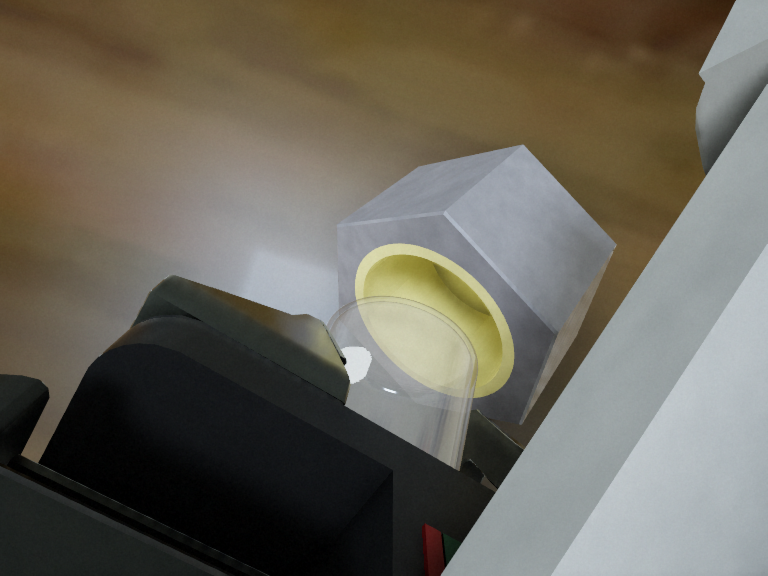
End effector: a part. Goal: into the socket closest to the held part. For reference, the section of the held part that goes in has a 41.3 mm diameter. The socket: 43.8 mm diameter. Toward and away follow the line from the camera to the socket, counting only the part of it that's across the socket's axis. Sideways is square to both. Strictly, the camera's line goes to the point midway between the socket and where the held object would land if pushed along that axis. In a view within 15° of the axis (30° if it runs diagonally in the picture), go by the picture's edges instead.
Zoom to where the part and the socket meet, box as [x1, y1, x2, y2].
[290, 150, 590, 450]
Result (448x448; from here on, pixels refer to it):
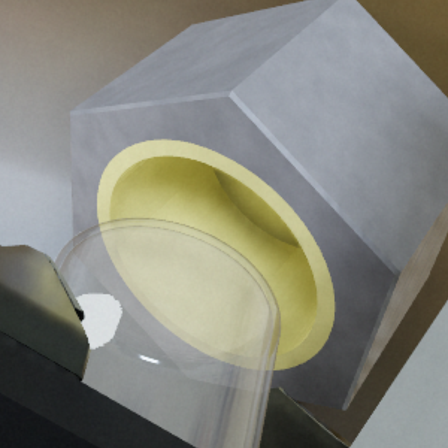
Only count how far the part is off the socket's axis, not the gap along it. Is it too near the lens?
No
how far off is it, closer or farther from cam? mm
farther, 4 mm
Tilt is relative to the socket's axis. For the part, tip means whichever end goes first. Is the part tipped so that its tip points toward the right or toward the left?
Its tip points toward the left.
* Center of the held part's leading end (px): (168, 290)
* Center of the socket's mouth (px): (205, 262)
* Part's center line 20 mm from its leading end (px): (137, 384)
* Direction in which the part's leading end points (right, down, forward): [0.27, -0.68, 0.68]
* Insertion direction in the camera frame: [0.59, -0.53, 0.61]
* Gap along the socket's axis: 7 mm
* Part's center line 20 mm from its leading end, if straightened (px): (98, 364)
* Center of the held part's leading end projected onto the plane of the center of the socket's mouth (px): (191, 266)
